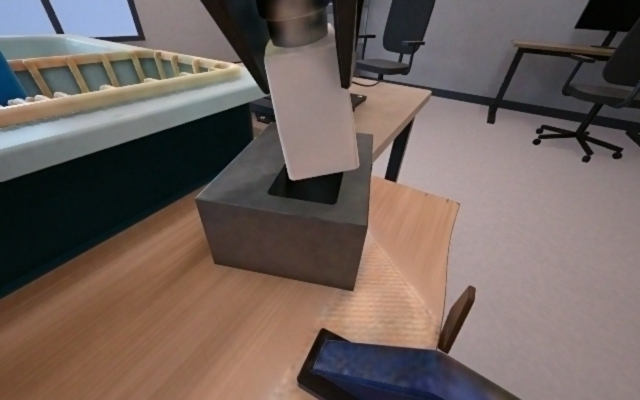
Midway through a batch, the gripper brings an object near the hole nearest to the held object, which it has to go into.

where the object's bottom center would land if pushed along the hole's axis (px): [319, 179]
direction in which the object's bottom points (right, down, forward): [0.15, 0.66, 0.73]
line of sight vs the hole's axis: 57°
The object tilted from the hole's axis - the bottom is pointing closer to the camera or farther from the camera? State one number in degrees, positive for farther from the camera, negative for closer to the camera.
11
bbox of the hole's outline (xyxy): [265, 161, 344, 205]
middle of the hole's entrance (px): [308, 180]
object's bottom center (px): [320, 154]
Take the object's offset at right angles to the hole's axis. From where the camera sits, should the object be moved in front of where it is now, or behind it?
in front
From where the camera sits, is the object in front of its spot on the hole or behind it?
behind
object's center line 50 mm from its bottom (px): [302, 54]
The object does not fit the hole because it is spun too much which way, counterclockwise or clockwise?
counterclockwise
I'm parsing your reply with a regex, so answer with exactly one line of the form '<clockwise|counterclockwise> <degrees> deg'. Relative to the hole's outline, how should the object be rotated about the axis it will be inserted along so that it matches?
clockwise 17 deg
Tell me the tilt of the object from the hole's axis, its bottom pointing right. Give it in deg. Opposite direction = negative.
11
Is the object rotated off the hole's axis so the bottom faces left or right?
right
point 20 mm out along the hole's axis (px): [309, 148]
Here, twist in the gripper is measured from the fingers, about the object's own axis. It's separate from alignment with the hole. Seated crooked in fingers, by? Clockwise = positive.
-14°
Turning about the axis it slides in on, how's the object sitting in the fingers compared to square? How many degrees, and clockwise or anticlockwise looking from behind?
14 degrees anticlockwise
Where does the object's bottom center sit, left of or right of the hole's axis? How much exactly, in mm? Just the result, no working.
right, 6.3 mm
